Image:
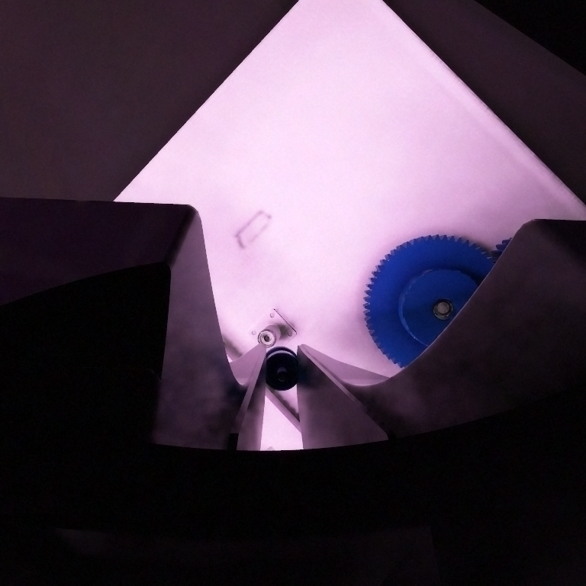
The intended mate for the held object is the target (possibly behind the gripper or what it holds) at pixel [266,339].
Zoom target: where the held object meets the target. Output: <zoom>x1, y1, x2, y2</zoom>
<zoom>250, 290, 360, 400</zoom>
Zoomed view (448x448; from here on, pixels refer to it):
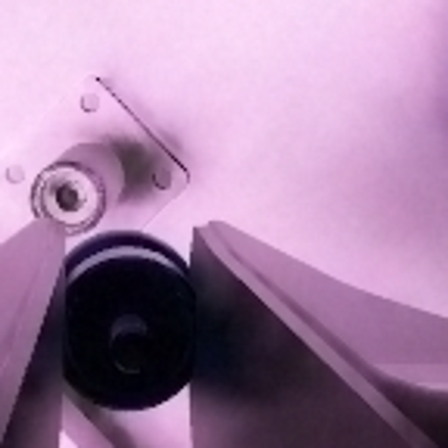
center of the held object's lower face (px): (122, 304)
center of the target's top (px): (66, 200)
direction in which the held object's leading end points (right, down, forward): [-0.07, 0.02, 1.00]
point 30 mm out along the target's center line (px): (9, 260)

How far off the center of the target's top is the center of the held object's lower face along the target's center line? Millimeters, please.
Hard to tell when looking along the axis: probably 14 to 32 mm. A look from the side would help.

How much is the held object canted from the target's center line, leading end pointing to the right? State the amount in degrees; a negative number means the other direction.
-10

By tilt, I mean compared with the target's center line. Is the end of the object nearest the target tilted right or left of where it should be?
left

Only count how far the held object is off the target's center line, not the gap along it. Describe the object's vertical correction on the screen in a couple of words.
Move it up

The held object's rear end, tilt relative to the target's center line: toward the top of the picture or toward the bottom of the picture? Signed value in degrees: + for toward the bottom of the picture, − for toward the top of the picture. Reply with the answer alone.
-5

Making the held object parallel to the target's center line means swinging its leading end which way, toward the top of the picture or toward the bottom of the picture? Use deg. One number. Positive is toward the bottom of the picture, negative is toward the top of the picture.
-5

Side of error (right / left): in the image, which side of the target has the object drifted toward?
Right

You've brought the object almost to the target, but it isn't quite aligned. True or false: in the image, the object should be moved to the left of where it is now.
True
